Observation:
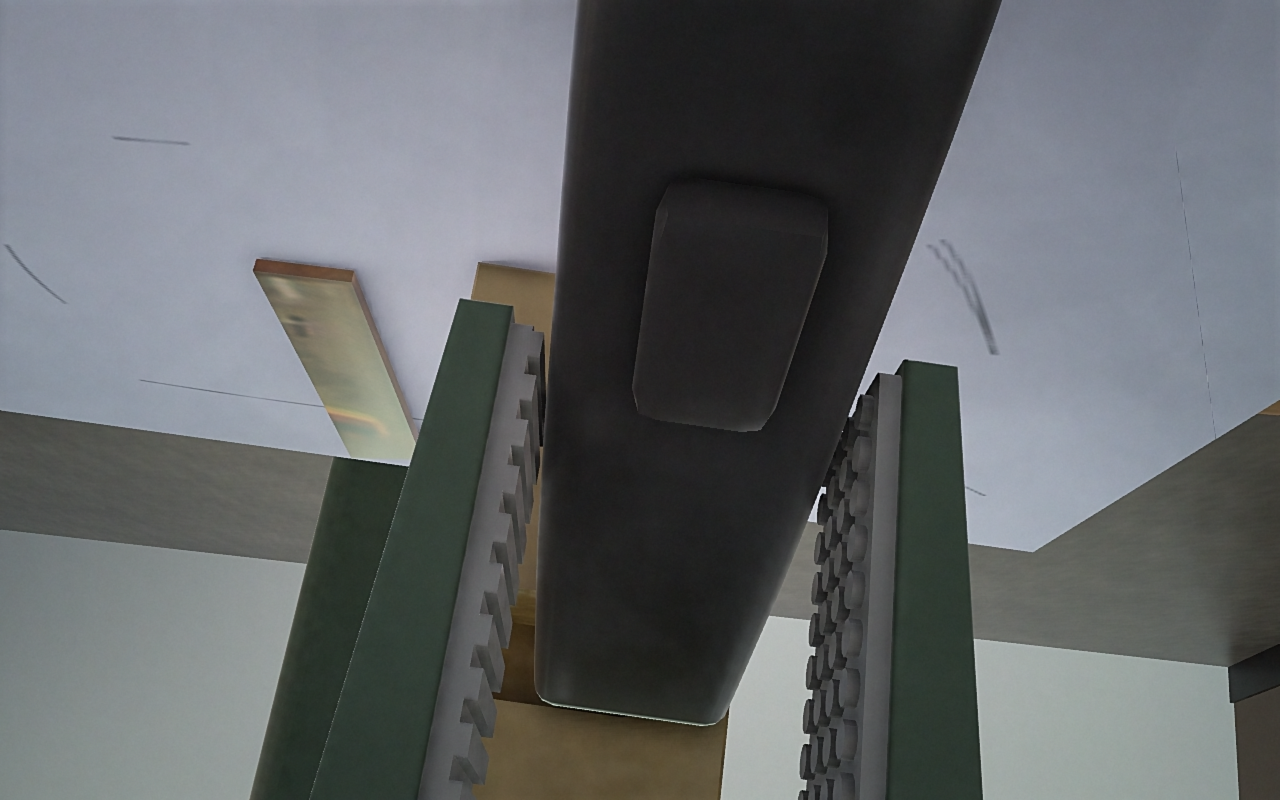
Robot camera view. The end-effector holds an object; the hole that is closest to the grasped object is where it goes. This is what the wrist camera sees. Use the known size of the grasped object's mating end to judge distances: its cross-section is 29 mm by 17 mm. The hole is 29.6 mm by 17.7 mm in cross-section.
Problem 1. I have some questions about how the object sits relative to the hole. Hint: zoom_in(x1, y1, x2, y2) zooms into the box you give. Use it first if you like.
zoom_in(280, 60, 1020, 800)
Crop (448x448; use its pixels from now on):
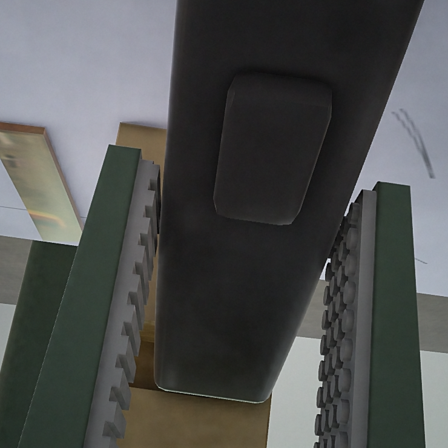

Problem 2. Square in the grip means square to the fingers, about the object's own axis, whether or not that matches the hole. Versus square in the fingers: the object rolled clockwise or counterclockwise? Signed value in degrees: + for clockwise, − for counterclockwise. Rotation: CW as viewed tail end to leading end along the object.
0

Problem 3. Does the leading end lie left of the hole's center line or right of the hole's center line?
Right

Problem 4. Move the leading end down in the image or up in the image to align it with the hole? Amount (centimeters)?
Up, 0.3 cm

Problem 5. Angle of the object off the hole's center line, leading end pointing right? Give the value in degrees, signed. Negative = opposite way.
-1

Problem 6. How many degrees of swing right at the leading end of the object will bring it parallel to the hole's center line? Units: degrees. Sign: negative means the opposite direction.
+1

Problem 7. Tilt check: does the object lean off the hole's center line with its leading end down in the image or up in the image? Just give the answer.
Down
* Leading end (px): x=214, y=366
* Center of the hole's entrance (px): x=167, y=356
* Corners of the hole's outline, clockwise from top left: x=117, y=315, x=227, y=331, x=219, y=399, x=104, y=383
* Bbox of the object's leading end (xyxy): [153, 328, 272, 406]
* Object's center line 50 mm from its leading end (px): x=234, y=273
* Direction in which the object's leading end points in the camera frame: [-0.08, 0.55, 0.83]

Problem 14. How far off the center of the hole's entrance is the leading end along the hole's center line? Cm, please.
Can't tell exactly from nearly end-on: roughly 0 to 2 cm. A side view would settle it.
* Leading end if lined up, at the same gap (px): x=167, y=353
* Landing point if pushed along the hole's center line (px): x=212, y=369
